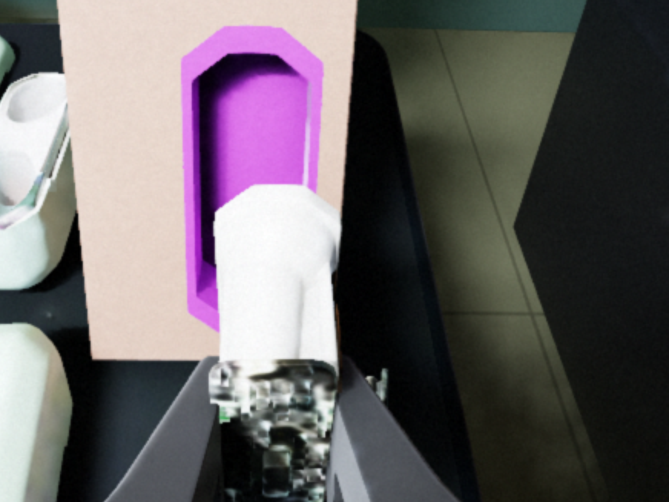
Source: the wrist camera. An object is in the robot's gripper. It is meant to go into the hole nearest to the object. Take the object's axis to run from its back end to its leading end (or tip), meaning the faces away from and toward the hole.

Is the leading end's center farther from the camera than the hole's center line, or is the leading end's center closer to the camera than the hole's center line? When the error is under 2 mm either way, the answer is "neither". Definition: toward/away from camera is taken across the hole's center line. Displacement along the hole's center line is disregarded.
neither
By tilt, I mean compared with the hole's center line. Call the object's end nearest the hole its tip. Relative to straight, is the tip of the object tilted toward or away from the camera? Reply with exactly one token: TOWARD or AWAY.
TOWARD
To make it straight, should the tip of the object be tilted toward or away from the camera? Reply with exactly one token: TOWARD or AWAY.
AWAY
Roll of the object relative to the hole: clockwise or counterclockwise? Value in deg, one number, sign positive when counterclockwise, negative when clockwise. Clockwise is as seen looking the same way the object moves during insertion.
1
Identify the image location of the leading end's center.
[275, 309]
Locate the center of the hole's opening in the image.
[250, 197]
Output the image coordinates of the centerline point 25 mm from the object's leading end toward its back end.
[276, 471]
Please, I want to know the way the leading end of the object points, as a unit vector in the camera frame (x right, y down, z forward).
[-0.02, -0.62, 0.78]
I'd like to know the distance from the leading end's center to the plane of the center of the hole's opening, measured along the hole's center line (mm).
33 mm
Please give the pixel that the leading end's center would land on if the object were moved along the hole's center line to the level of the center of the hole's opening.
[275, 199]
